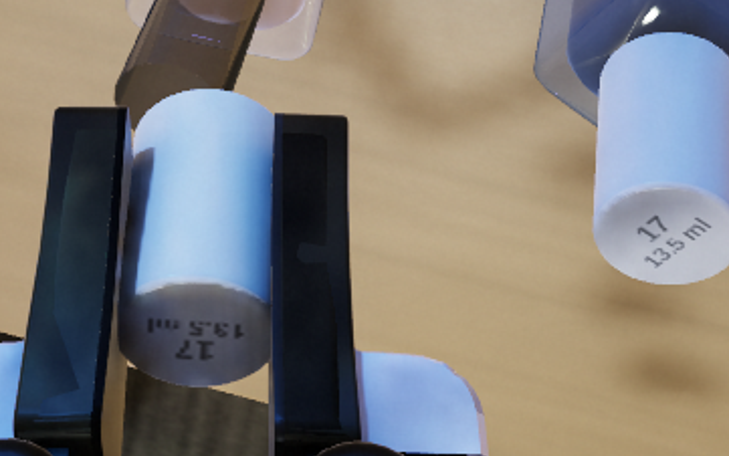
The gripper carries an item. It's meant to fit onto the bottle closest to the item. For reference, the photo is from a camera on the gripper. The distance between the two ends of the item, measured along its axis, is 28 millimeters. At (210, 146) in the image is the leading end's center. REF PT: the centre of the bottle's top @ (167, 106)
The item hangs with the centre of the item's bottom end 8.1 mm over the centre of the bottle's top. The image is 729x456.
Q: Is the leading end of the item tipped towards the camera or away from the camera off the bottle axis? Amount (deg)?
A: 4 degrees away
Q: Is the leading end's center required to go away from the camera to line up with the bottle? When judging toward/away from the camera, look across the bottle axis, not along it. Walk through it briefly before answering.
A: Leading end at (210, 146), bottle at (167, 106)
Gap along the axis ≈ 8.1 mm
Pushed straight on, it lands at (227, 100)
Its miss has a component of 26.8 px towards the camera
Scale that way ≈ 6.26 px/mm
Offset = 26.8 / 6.26 = 4.3 mm
So: yes
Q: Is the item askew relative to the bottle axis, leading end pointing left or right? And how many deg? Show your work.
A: Leading end at (210, 146)
20 mm back along its center line: (200, 279)
If it were straight, that would be at (164, 277)
The difference has a component of 34.6 px right
At about 9.87 px/mm, that's 34.6 / 9.87 = 3.5 mm
Its back end leans asin(3.5 / 20) = 10° that way, so its leading end points left
So: 10 degrees left
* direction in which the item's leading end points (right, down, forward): [0.02, -0.65, 0.76]
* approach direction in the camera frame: [0.21, -0.63, 0.74]
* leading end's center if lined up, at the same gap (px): (149, 152)
